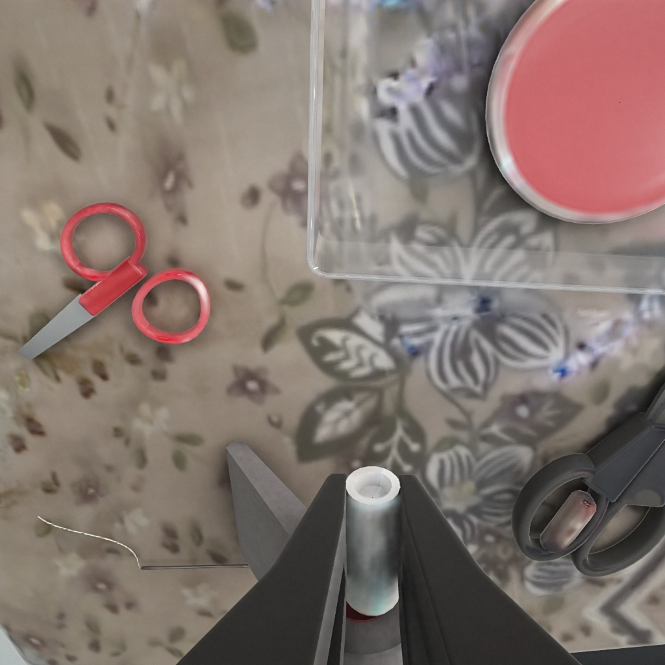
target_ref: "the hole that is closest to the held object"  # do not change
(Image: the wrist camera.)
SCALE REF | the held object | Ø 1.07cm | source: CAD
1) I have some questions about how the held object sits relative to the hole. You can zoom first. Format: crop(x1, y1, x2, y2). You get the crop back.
crop(250, 395, 520, 665)
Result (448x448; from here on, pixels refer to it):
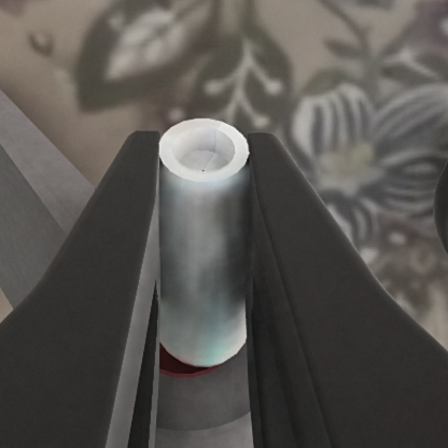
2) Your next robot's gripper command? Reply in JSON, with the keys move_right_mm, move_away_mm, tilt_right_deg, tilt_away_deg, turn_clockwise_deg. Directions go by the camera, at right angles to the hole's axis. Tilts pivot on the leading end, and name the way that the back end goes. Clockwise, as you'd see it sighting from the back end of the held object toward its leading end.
{"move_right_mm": -2.1, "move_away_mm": 2.0, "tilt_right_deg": 0, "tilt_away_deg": 1, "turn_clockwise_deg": 0}
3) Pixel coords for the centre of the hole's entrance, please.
(183, 329)
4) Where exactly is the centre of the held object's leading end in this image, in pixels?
(201, 331)
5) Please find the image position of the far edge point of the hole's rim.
(183, 289)
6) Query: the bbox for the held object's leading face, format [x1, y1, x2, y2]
[155, 293, 247, 373]
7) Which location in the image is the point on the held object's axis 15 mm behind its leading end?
(202, 240)
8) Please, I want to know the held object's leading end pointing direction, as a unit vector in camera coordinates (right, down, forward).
[0.02, 0.88, 0.48]
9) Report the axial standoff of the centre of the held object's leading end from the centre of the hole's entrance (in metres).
0.0024
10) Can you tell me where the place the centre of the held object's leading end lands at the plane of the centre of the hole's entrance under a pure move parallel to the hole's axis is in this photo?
(201, 345)
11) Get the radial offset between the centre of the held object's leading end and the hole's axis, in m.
0.0030
